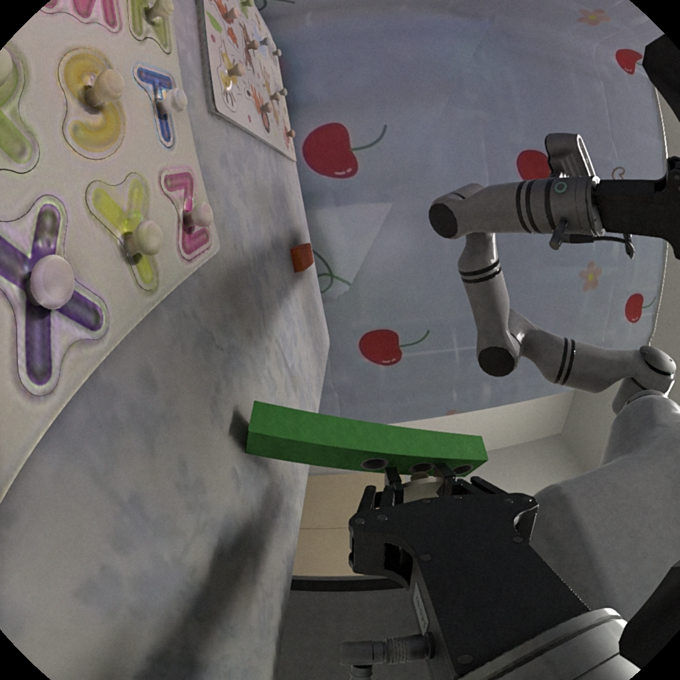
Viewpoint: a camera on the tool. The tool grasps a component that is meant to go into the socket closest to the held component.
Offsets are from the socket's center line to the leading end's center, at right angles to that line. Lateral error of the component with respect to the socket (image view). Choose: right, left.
Left
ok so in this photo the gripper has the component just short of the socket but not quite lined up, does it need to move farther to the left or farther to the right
farther to the right
